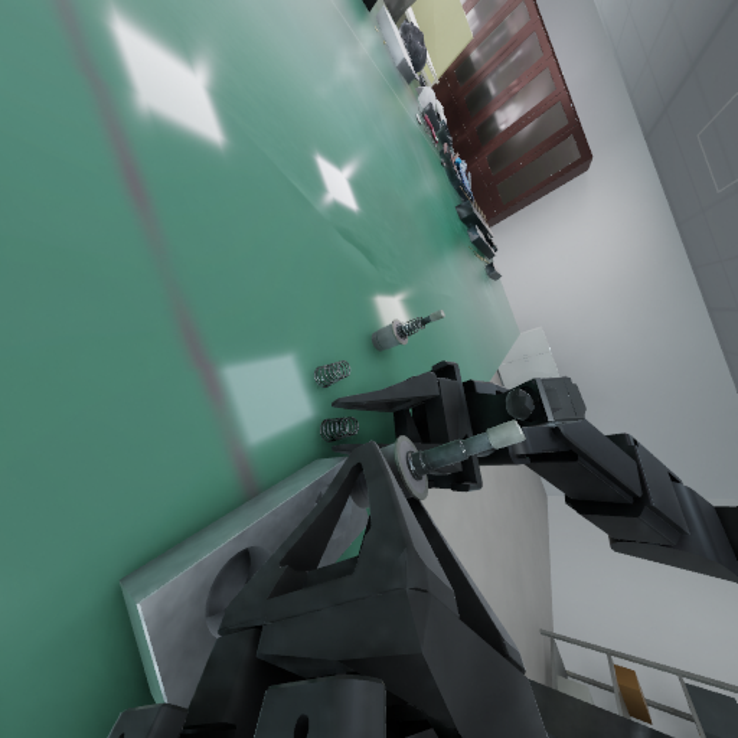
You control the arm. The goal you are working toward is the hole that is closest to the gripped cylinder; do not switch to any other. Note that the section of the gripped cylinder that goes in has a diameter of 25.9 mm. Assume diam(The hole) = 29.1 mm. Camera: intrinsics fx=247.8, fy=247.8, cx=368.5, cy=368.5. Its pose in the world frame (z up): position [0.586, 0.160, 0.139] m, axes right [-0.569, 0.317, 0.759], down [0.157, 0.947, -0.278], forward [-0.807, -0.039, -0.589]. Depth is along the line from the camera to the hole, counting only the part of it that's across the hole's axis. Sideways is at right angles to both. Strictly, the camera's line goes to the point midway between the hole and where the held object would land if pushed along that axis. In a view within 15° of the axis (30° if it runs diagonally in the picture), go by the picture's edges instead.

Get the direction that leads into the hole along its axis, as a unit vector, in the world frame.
[0.00, 0.00, -1.00]
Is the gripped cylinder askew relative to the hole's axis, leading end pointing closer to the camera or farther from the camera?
closer
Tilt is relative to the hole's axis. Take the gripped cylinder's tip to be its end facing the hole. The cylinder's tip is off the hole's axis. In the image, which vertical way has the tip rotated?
Down
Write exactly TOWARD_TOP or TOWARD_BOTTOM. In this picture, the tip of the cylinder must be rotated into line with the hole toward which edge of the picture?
TOWARD_TOP
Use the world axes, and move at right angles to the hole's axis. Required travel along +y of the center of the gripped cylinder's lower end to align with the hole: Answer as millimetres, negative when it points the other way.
13.5
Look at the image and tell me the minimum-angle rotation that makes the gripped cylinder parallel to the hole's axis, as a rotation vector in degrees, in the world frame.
[-9, 13, 0]
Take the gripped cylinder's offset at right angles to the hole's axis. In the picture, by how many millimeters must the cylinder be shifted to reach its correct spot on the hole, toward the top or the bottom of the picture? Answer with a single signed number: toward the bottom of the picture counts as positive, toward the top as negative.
+13.5 mm
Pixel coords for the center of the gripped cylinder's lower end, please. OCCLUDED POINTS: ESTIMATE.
[360, 483]
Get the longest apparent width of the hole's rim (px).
58
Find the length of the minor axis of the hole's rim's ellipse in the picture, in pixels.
37
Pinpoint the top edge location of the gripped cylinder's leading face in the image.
[356, 460]
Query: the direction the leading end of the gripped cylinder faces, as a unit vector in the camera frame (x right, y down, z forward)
[-0.81, 0.44, 0.37]
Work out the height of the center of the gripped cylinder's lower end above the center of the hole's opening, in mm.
23.4
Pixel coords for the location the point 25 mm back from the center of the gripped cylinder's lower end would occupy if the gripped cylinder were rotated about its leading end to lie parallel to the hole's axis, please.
[398, 483]
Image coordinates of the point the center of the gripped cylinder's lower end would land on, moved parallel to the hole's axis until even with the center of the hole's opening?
[331, 483]
